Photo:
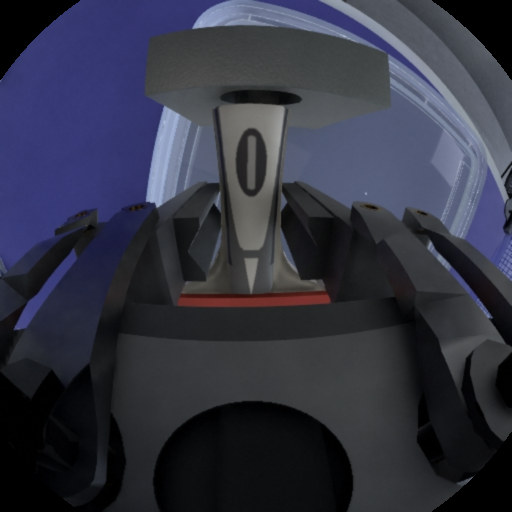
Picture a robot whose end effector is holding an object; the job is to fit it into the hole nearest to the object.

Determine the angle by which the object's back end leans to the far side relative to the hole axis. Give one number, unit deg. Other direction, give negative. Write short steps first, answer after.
If it were straight, the object would be seen about 77° from end-on
It's seen about 80° from end-on
Its back end leans 80 - 77 = 3° to the far side, so its leading end points to the near side
Answer: +3
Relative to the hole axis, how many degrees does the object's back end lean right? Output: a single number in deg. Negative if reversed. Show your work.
Leading end at (251, 107)
50 mm back along its center line: (250, 210)
If it were straight, that would be at (250, 211)
The difference has a component of 0.4 px right
At about 2.04 px/mm, that's 0.4 / 2.04 = 0.2 mm
Its back end leans asin(0.2 / 50) = 0° that way
Answer: 0
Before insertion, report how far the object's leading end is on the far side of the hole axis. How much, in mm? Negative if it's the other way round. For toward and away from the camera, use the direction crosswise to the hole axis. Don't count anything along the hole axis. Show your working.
Leading end at (251, 107), hole at (261, 98)
Gap along the axis ≈ 4.4 mm
Pushed straight in, it lands at (251, 99)
Its miss has a component of 1.3 px to the far side
Scale that way ≈ 0.56 px/mm
Offset = 1.3 / 0.56 = 2.3 mm
Answer: +2.3
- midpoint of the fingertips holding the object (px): (250, 202)
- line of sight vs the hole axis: 74°
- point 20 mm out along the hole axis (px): (260, 139)
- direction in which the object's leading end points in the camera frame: [0.01, -0.87, -0.50]
